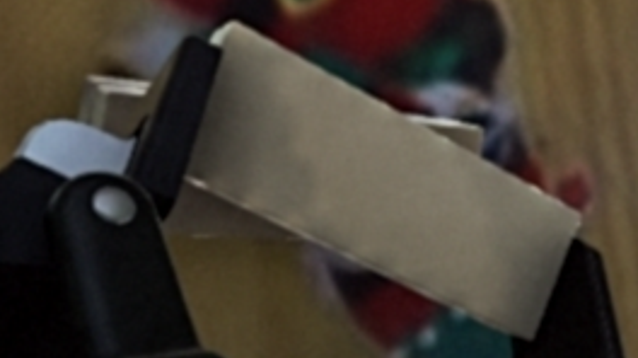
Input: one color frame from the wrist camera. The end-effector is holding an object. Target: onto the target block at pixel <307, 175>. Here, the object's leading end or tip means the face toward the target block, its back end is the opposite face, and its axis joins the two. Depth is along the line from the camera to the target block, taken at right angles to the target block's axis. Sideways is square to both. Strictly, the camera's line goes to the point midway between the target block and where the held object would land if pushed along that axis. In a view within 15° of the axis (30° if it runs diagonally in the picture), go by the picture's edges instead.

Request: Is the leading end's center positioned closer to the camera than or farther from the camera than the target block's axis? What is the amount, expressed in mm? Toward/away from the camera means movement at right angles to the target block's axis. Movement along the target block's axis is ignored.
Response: 8 mm farther
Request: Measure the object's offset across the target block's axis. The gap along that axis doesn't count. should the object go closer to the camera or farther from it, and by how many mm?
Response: closer to the camera, 8 mm
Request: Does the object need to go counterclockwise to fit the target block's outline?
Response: Yes
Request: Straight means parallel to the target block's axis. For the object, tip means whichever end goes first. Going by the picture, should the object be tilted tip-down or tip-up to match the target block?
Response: tip-up
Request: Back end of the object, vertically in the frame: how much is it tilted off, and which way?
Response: 7°, up
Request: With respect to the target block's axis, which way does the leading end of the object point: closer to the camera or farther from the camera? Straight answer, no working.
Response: farther
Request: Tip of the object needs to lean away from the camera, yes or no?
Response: No
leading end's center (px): (363, 187)
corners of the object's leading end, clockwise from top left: (216, 30), (544, 210), (498, 330), (143, 159)
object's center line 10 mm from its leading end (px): (384, 189)
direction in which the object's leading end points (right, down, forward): [-0.44, 0.14, 0.89]
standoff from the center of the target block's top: 7 mm
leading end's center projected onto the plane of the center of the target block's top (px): (349, 180)
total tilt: 9 degrees
